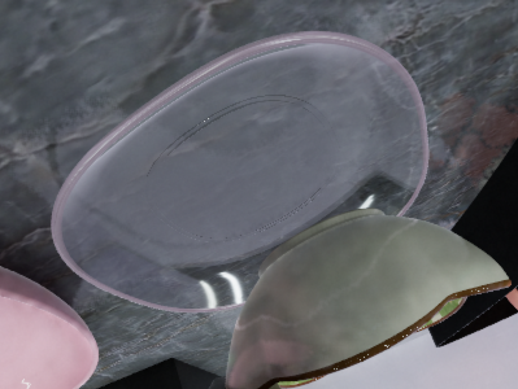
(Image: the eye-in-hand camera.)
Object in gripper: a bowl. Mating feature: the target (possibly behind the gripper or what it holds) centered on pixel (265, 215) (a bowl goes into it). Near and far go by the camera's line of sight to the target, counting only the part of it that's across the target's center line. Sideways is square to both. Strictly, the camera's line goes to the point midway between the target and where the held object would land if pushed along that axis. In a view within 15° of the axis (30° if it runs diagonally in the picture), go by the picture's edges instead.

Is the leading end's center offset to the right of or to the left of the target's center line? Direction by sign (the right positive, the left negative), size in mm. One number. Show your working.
Leading end at (322, 245), target at (265, 215)
Gap along the axis ≈ 20.8 mm
Pushed straight in, it lands at (300, 201)
Its miss has a component of 37.1 px to the right
Scale that way ≈ 2.63 px/mm
Offset = 37.1 / 2.63 = 14.1 mm
So: 14.1
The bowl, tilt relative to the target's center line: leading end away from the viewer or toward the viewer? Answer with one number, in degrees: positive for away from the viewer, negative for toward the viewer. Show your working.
If it were straight, the bowl would be seen about 64° from end-on
It's seen about 73° from end-on
Its rear end leans 73 - 64 = 9° away from the viewer, so its leading end points toward the viewer
So: -9
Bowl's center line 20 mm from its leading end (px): (346, 295)
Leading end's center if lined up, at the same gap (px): (285, 260)
